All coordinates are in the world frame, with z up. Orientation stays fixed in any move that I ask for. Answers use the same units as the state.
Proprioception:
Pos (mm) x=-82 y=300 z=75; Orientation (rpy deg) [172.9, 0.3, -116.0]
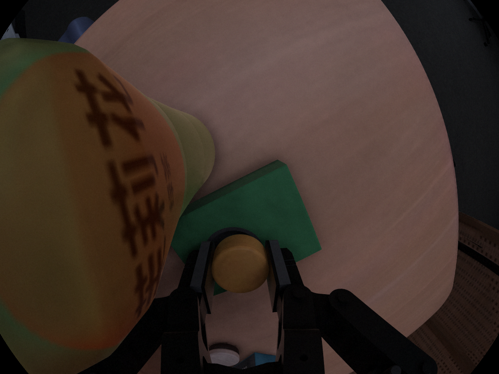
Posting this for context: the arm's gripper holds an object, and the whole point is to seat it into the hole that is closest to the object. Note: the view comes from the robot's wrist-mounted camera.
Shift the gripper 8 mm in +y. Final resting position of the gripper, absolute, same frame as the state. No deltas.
x=-82 y=308 z=75
